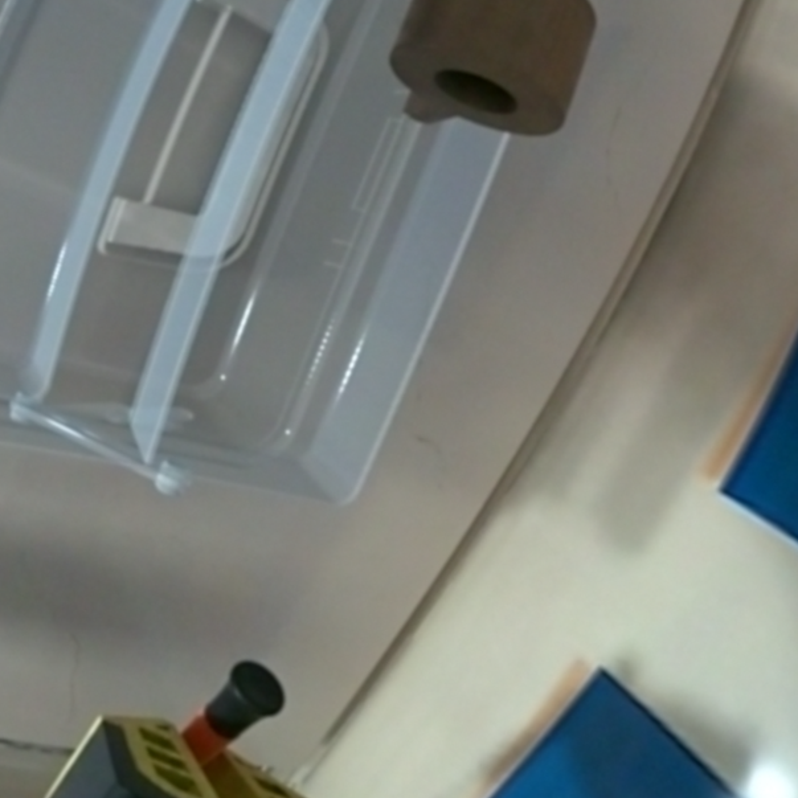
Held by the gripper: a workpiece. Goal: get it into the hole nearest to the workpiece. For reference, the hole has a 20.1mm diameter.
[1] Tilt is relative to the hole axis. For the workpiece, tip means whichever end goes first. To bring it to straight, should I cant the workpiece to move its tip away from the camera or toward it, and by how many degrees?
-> Tip away from the camera, 5°

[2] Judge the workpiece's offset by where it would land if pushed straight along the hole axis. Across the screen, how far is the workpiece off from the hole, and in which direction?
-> 5.2 mm to the right

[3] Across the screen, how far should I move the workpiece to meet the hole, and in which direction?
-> 5.2 mm to the left

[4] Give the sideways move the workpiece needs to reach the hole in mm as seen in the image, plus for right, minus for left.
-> -5.2 mm

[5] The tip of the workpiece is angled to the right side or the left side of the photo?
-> It is angled to the right side.

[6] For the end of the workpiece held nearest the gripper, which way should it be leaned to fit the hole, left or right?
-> right

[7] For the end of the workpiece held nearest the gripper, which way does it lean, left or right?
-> left

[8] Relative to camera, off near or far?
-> Near

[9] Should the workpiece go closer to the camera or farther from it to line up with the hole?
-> Farther
